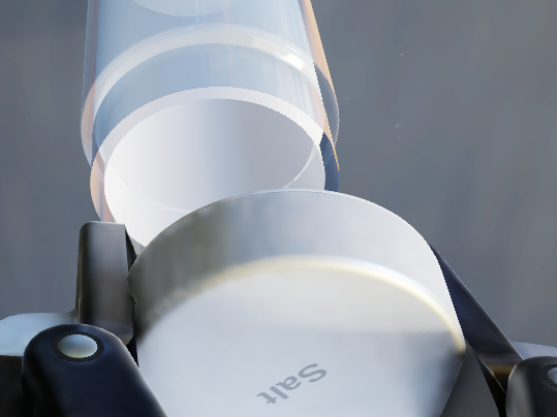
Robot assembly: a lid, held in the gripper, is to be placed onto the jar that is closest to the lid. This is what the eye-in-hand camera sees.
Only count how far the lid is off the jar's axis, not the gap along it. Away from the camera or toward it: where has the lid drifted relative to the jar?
Away from it

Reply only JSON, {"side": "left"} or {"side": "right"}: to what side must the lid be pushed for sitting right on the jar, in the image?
{"side": "left"}

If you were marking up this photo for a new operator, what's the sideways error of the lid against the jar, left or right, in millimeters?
Right, 7.4 mm

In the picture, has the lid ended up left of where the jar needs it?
No
